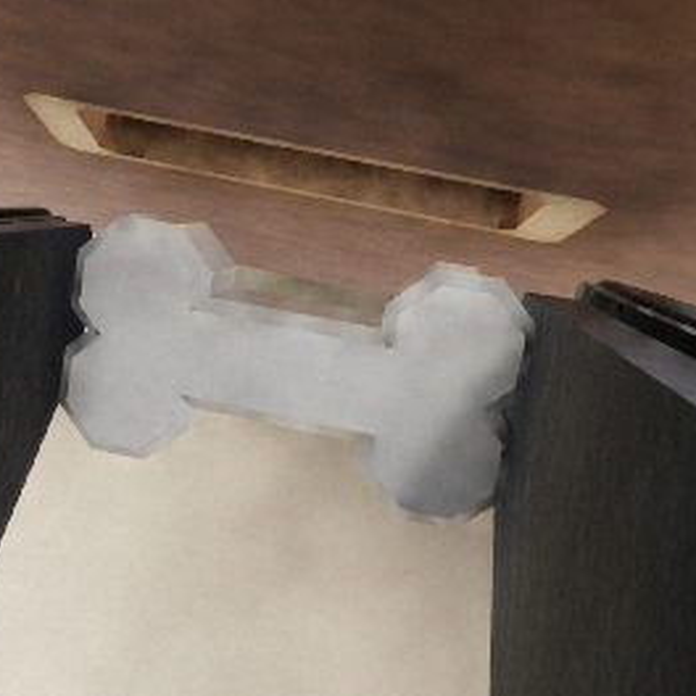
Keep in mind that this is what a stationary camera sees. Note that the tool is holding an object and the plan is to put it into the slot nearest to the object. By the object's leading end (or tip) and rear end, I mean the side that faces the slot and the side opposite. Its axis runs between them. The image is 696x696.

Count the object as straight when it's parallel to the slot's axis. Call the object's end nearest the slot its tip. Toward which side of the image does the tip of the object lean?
Left
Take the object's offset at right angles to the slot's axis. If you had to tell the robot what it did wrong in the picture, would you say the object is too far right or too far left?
I'd say it's too far right.
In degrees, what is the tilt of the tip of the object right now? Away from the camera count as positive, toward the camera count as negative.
-14°
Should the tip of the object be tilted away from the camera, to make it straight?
Yes
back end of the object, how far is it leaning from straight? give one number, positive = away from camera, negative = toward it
+14°
